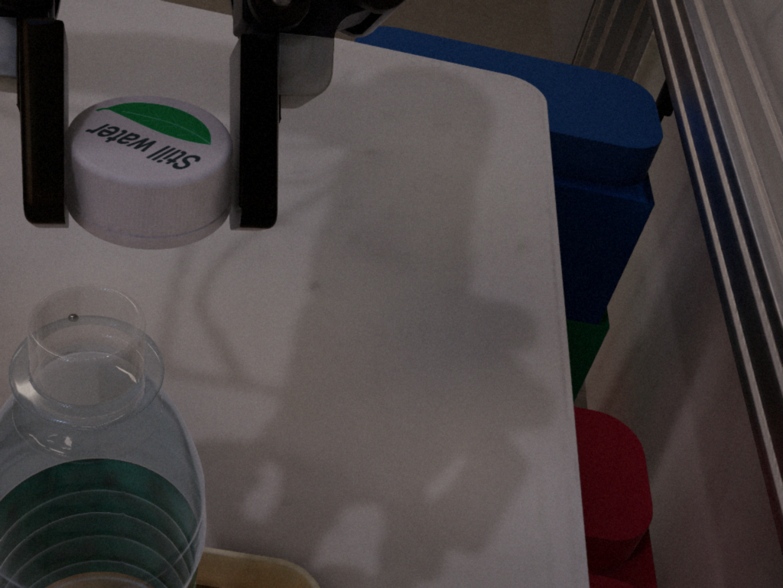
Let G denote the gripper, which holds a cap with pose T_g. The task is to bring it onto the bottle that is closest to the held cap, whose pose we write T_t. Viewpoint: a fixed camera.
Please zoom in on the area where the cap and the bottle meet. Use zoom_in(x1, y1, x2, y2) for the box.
zoom_in(0, 120, 350, 470)
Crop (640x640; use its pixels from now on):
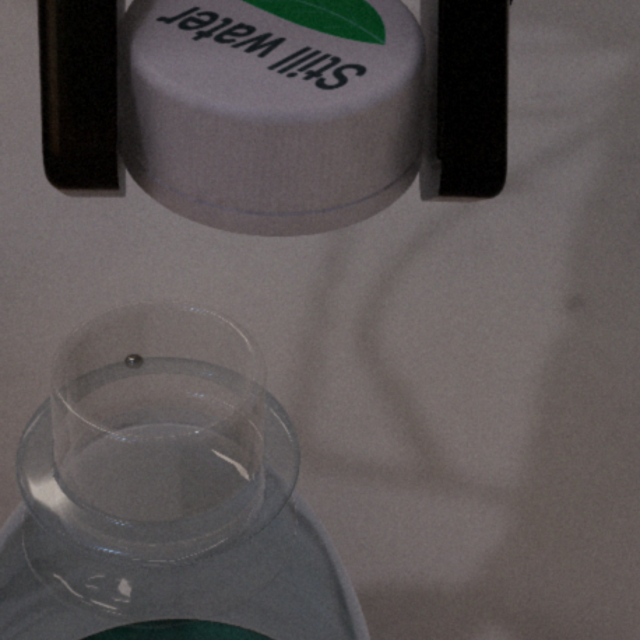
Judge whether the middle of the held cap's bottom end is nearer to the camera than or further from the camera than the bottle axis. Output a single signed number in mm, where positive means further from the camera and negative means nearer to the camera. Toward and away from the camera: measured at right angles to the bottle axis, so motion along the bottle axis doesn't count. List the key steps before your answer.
Bottom at [273, 144], bottle at [159, 367]
Gap along the axis ≈ 34.1 mm
Pushed straight on, it lands at [265, 361]
Its miss has a component of 6.3 px further from the camera
Scale that way ≈ 5.75 px/mm
Offset = 6.3 / 5.75 = 1.1 mm
Final answer: 1.1
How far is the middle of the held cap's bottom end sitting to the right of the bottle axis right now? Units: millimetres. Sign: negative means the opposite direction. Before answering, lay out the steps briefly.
Bottom at [273, 144], bottle at [159, 367]
Gap along the axis ≈ 34.1 mm
Pushed straight on, it lands at [265, 361]
Its miss has a component of 106.3 px to the right
Scale that way ≈ 8.43 px/mm
Offset = 106.3 / 8.43 = 12.6 mm
Final answer: 12.6
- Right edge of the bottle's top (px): [267, 367]
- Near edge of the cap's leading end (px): [276, 238]
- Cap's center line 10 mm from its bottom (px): [275, 70]
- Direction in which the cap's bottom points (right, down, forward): [-0.17, 0.74, 0.65]
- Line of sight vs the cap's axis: 53 degrees
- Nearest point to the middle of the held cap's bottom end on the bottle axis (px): [155, 147]
